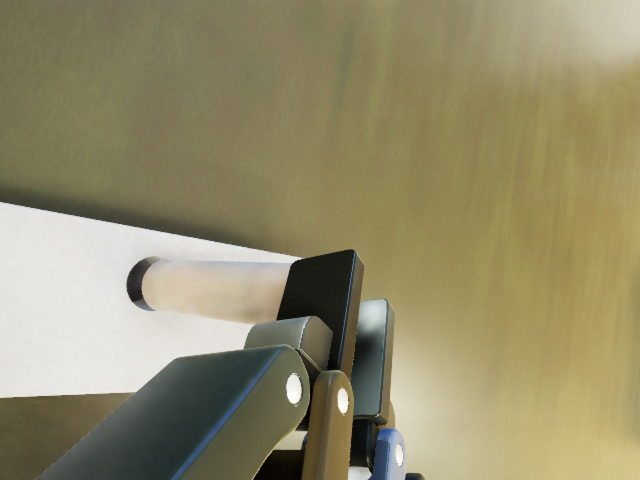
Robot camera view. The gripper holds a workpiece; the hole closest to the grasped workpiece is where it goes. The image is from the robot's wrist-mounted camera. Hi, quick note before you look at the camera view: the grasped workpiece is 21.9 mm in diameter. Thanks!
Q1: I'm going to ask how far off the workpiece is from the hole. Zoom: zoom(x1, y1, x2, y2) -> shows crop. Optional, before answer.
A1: zoom(100, 150, 330, 380)
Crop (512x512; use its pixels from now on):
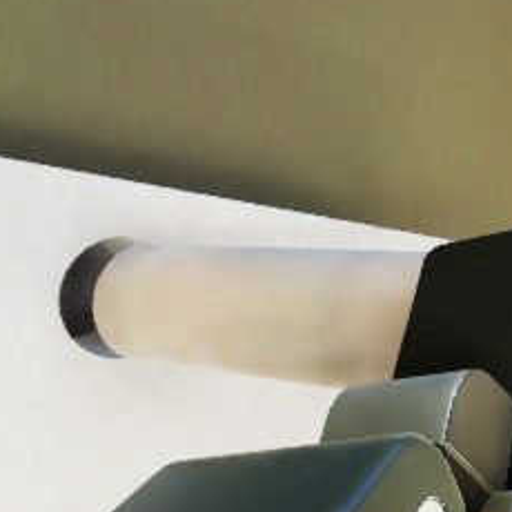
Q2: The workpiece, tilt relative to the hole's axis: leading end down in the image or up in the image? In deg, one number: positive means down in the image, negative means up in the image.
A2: 4
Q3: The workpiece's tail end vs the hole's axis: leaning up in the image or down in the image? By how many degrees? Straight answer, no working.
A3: 4° up
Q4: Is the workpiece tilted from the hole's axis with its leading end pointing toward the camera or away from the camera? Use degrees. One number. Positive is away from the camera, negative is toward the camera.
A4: -13
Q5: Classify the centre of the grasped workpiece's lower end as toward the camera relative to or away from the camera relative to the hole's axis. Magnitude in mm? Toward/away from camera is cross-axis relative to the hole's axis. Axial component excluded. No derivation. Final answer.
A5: 3 mm away
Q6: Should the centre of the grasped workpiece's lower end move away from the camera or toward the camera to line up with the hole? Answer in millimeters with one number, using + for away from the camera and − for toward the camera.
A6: -3
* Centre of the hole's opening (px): (122, 297)
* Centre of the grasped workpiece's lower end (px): (145, 301)
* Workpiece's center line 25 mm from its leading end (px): (230, 308)
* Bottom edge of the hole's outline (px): (106, 358)
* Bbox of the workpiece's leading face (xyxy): [92, 243, 193, 359]
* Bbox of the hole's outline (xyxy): [58, 236, 181, 358]
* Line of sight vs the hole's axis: 20°
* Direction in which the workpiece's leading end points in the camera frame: [-0.80, 0.01, 0.59]
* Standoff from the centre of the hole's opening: 3 mm
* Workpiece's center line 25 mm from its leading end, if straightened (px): (199, 312)
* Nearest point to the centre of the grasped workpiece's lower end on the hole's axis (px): (128, 298)
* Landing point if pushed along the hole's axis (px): (139, 300)
